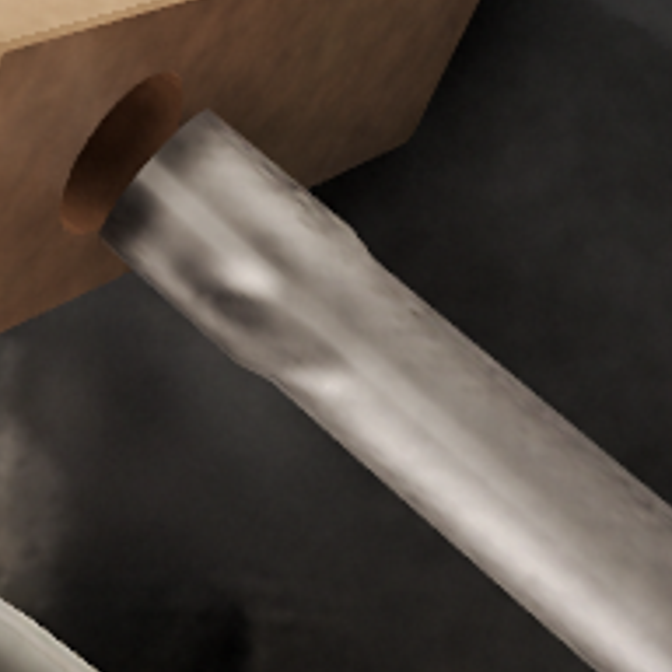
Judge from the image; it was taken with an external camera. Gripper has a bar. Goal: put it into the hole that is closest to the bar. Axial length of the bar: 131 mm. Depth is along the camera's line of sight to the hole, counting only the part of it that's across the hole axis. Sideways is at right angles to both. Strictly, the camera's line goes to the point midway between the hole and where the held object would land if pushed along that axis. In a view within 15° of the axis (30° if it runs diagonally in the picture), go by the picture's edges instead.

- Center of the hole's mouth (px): (125, 156)
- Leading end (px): (155, 176)
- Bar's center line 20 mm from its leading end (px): (369, 362)
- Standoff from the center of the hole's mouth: 3 mm
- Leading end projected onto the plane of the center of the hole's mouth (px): (124, 153)
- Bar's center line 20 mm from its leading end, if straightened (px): (379, 337)
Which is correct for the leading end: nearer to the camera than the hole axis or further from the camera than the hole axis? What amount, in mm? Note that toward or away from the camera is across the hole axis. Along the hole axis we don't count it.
1 mm nearer
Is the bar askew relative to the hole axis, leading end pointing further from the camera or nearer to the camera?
Nearer
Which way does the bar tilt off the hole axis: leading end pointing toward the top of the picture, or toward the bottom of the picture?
Up
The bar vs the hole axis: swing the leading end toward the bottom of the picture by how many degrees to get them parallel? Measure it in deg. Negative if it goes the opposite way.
5.2
